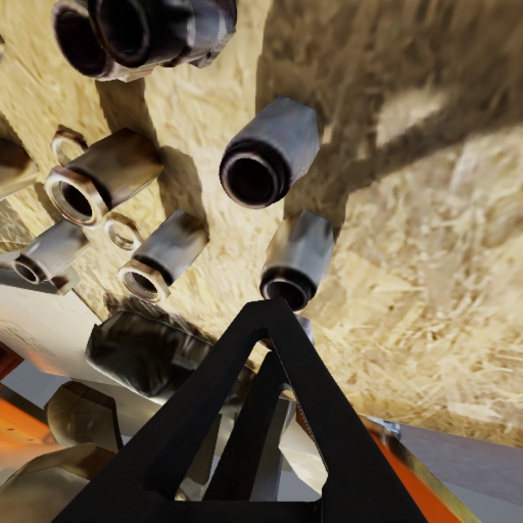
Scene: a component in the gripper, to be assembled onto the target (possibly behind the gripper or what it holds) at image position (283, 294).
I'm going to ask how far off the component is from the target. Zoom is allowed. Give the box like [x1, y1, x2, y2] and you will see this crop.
[230, 270, 370, 410]
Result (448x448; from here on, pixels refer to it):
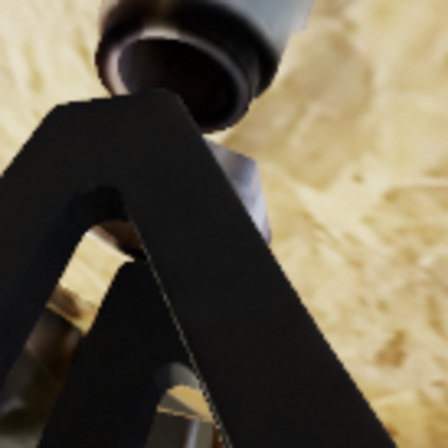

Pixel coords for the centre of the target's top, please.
(171, 79)

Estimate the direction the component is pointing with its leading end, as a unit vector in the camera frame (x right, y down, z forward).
[0.33, -0.67, 0.66]

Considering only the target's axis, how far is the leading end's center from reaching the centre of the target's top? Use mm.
14 mm

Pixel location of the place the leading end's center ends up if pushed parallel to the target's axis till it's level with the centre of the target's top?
(193, 100)

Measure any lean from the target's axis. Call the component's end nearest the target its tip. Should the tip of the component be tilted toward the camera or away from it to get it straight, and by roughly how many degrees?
Away from the camera, 3°

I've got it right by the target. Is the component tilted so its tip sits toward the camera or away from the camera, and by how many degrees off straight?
Tip toward the camera, 3°

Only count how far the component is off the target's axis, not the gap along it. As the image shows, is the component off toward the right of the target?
Yes

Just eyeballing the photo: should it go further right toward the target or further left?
It should go further left.

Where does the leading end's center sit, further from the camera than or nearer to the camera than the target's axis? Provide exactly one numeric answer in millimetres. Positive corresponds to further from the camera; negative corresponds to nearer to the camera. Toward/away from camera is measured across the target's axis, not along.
2

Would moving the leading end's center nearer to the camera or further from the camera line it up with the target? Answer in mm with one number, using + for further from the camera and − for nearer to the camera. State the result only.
-2
